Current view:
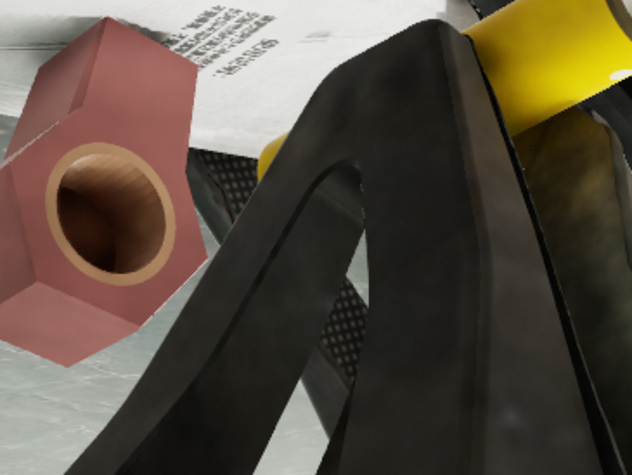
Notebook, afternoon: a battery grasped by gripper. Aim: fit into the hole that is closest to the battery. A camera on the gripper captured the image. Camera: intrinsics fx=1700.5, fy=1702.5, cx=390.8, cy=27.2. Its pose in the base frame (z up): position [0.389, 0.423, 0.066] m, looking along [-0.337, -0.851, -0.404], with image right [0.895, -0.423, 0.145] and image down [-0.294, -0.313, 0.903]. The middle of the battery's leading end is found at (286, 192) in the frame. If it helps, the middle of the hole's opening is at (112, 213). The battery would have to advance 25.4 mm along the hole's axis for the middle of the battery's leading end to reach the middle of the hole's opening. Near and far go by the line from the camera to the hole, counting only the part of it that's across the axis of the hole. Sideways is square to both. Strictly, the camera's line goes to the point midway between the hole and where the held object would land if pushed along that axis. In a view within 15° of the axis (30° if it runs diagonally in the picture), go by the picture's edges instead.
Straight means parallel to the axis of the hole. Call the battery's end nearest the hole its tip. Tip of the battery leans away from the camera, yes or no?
No
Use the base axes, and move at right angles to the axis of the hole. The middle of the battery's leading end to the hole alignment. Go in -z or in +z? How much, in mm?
-z, 6 mm
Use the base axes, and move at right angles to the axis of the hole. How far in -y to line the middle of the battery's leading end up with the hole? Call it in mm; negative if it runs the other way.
-3
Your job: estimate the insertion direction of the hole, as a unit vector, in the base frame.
[-0.91, -0.42, 0.00]
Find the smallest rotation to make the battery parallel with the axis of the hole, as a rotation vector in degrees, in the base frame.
[1, -3, 7]
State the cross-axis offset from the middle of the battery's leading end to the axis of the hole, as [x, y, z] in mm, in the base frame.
[-1.4, 3.0, -6.4]
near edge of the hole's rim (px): (66, 239)
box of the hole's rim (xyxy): [56, 153, 165, 273]
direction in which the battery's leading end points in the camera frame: [-0.71, 0.42, 0.56]
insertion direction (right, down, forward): [-0.63, 0.40, 0.66]
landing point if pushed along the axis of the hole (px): (144, 273)
